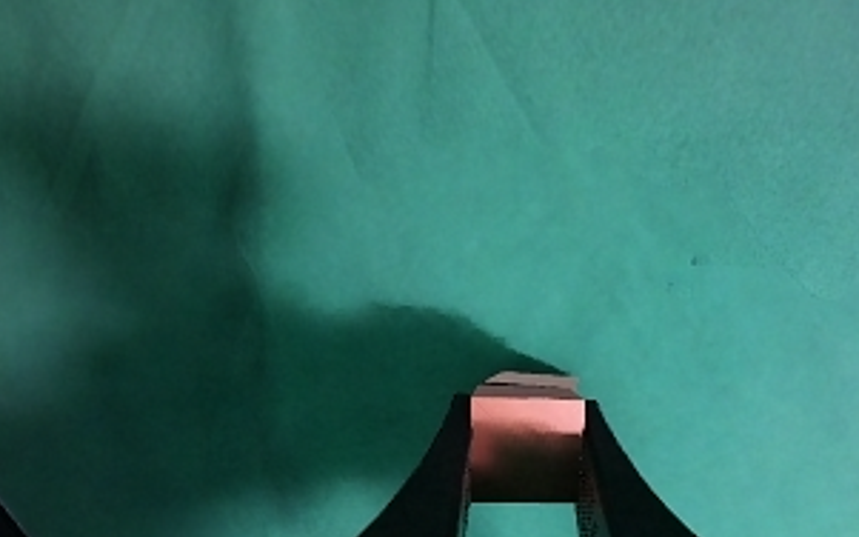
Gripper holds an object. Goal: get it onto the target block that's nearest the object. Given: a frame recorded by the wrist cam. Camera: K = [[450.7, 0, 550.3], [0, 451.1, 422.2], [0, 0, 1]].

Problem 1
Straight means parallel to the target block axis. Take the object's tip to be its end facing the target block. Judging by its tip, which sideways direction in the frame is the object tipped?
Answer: Left
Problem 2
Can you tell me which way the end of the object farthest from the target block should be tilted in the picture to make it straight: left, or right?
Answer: Left
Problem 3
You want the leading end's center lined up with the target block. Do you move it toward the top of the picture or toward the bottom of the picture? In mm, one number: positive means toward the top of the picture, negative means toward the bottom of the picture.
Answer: 0.0
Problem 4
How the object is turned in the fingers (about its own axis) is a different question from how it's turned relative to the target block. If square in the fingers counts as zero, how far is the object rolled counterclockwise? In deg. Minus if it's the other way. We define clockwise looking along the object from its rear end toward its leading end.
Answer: 1
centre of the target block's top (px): (524, 426)
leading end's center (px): (522, 429)
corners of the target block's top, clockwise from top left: (482, 380), (572, 387), (566, 472), (480, 463)
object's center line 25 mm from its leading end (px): (526, 448)
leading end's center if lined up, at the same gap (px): (522, 429)
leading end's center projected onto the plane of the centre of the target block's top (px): (525, 426)
